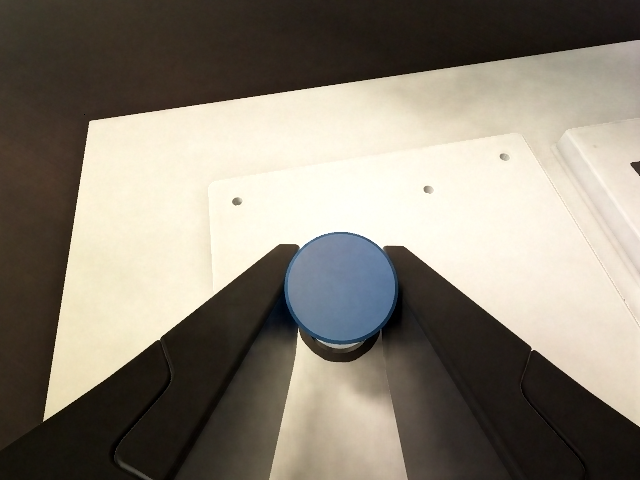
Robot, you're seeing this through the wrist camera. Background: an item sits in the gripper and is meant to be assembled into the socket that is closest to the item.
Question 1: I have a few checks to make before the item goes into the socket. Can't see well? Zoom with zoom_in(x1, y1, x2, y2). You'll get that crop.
zoom_in(180, 110, 490, 420)
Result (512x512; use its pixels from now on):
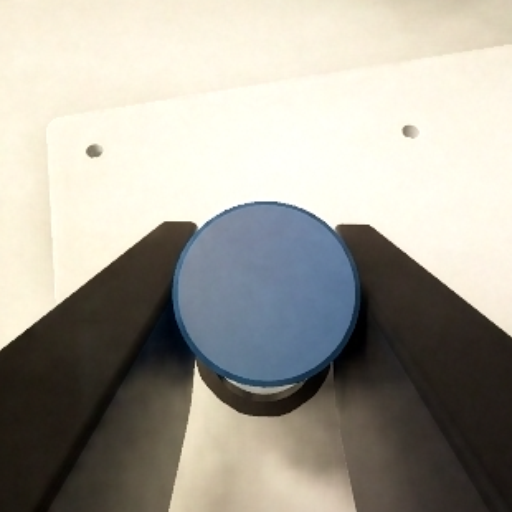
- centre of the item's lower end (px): (263, 341)
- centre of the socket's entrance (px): (263, 348)
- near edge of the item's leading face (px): (260, 393)
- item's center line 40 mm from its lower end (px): (265, 304)
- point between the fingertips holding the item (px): (252, 262)
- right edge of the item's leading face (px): (314, 344)
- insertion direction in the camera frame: [0.03, 0.50, 0.87]
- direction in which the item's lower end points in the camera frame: [0.04, 0.28, 0.96]
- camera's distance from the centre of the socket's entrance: 10.7 cm
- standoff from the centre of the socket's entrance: 3.0 mm
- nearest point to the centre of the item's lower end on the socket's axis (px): (263, 342)
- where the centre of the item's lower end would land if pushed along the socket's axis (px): (263, 347)
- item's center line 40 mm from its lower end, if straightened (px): (270, 216)
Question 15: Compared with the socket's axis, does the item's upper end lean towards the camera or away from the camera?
towards
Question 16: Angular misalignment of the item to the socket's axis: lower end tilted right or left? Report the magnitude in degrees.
0.0°
